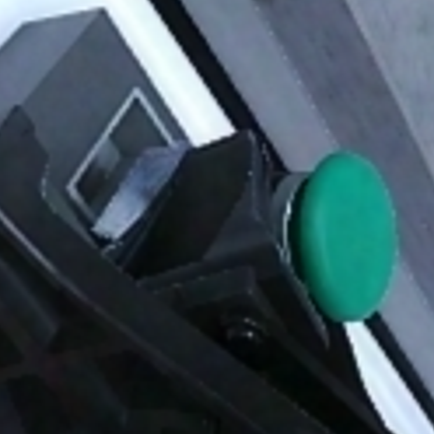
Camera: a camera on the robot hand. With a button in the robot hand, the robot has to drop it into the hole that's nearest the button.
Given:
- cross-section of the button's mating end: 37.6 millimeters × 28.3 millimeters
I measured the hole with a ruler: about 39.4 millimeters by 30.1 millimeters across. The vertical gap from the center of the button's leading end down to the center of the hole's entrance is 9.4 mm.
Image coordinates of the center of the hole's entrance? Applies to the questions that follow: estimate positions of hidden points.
(130,170)
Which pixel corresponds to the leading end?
(145,217)
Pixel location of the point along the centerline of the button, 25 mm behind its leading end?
(204,222)
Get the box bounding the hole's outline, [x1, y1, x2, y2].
[72, 94, 177, 251]
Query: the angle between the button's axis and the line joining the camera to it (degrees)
42.2
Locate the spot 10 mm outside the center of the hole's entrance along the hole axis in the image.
(153,170)
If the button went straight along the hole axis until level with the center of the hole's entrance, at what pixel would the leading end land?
(123,215)
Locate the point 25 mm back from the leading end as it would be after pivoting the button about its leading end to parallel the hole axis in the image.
(210,222)
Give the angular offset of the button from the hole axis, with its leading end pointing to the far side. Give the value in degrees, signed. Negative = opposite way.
5.9
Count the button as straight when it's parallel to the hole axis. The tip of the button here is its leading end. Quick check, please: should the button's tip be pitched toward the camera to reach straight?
Yes
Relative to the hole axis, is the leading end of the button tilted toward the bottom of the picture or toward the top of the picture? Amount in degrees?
0.4° down
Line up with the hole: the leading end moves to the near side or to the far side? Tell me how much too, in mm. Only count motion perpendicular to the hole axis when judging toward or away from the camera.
1.6 mm to the far side
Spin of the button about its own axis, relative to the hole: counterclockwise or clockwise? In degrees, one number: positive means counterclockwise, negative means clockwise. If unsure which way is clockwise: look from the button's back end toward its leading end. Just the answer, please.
1.3
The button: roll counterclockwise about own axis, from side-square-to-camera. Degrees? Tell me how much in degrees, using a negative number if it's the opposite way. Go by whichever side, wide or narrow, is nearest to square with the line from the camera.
-34.7
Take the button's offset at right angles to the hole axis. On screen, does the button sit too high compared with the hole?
No
